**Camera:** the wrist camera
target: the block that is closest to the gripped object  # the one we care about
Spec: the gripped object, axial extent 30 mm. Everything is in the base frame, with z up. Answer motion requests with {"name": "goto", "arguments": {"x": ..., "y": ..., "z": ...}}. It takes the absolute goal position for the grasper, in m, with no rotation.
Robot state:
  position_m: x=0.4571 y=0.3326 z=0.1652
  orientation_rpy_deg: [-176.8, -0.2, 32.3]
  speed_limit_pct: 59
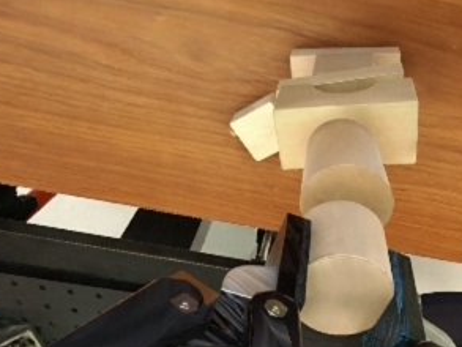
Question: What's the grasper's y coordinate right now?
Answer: 0.3326 m
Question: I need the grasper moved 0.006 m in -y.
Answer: {"name": "goto", "arguments": {"x": 0.4571, "y": 0.3266, "z": 0.1652}}
